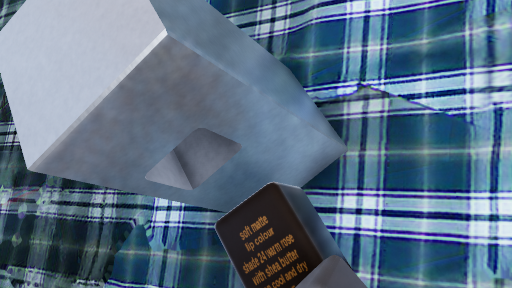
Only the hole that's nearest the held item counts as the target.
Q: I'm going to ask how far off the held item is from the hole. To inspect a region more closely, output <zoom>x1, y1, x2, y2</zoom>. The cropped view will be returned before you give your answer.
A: <zoom>80, 8, 360, 288</zoom>
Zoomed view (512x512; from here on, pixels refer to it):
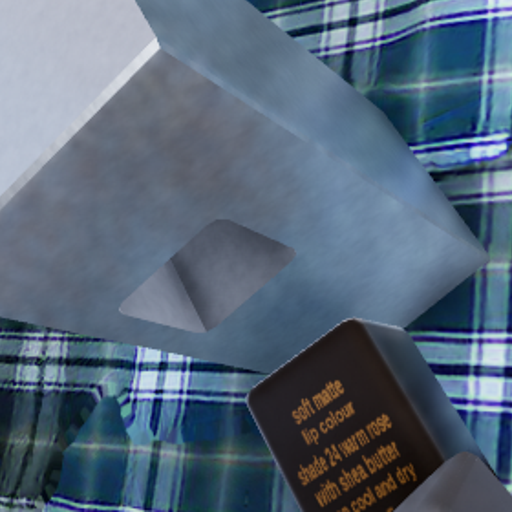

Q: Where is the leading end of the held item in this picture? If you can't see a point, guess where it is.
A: (324, 356)

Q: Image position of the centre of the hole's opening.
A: (211, 280)

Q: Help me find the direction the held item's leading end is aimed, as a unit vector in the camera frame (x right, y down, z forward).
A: [-0.47, -0.79, 0.38]

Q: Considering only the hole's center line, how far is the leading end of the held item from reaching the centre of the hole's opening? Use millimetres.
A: 16.4 mm

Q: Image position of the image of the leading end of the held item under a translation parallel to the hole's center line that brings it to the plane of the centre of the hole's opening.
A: (272, 265)

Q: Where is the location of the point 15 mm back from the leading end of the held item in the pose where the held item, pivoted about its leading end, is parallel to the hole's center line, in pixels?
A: (378, 452)

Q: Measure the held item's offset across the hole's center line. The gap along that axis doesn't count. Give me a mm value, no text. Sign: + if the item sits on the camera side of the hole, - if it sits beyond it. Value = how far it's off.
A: -4.3

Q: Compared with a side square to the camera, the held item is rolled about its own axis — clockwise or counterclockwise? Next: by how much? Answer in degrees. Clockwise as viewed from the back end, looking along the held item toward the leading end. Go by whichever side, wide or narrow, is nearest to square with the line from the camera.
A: 21.2° counterclockwise

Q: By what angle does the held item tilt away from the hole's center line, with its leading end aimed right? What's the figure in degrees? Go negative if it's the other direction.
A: -0.2

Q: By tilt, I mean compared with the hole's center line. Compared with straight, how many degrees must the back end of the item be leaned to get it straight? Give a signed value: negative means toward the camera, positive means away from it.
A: -7.1°
